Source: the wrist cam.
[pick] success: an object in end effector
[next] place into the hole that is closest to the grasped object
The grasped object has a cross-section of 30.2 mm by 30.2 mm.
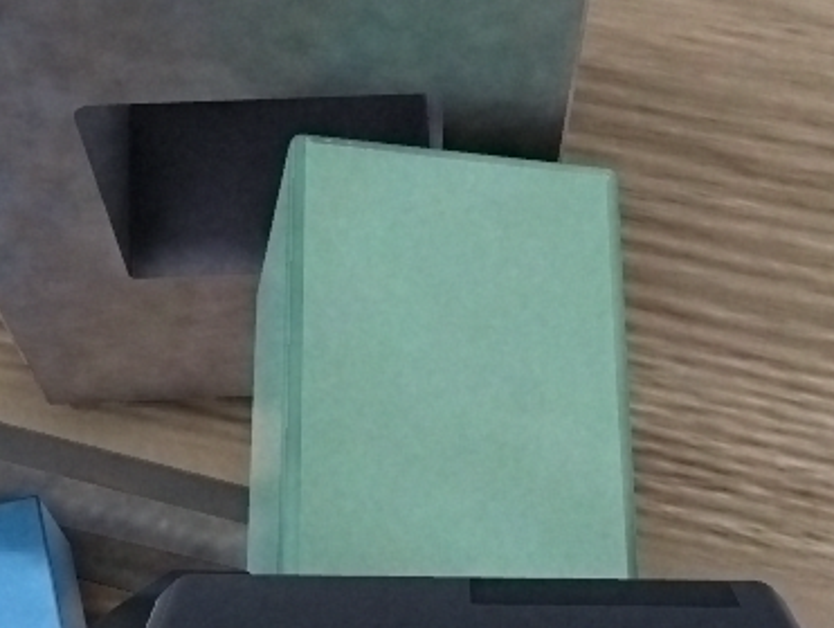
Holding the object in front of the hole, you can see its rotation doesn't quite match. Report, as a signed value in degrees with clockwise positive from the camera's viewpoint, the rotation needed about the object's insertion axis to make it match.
-11 degrees
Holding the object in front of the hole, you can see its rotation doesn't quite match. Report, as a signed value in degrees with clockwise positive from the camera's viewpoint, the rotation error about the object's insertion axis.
+11 degrees
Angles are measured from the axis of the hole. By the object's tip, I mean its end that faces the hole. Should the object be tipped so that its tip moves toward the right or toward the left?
Its tip should move toward the left.
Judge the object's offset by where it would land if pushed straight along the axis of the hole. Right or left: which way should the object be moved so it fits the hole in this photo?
left
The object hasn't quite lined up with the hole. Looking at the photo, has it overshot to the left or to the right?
It has overshot to the right.
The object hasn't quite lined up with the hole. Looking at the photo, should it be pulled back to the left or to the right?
It should be pulled back to the left.
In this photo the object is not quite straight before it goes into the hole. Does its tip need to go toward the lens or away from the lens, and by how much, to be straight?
Toward the lens, 2°
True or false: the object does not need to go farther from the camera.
True
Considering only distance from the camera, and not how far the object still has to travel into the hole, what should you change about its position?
Move it closer to the camera
